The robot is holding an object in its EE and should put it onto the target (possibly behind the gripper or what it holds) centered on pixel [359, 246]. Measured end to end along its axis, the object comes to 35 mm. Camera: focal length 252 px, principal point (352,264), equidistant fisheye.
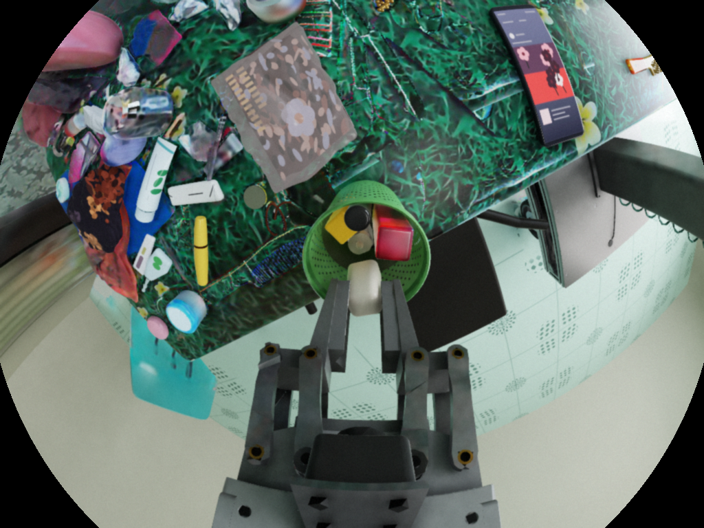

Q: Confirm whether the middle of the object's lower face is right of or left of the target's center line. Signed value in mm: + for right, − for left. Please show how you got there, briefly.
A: Leading end at (364,271), target at (359,246)
Gap along the axis ≈ 37.0 mm
Pushed straight on, it lands at (365,250)
Its miss has a component of 5.5 px right
Scale that way ≈ 1.17 px/mm
Offset = 5.5 / 1.17 = 4.7 mm
So: 4.7
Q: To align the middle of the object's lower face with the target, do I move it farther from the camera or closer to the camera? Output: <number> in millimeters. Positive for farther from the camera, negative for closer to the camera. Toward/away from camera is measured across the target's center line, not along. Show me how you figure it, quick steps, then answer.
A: Leading end at (364,271), target at (359,246)
Gap along the axis ≈ 37.0 mm
Pushed straight on, it lands at (365,250)
Its miss has a component of 4.0 px farther from the camera
Scale that way ≈ 1.07 px/mm
Offset = 4.0 / 1.07 = 3.7 mm
So: -3.7
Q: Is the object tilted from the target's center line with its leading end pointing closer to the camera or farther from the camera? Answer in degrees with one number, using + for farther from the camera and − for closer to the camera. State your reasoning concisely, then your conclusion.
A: Leading end at (364,271)
30 mm back along its center line: (364,303)
If it were straight, that would be at (364,295)
The difference has a component of 8.6 px farther from the camera
At about 1.3 px/mm, that's 8.6 / 1.3 = 6.6 mm
Its rear end leans asin(6.6 / 30) = 13° that way, so its leading end points closer to the camera
So: -13
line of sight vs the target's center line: 23 deg
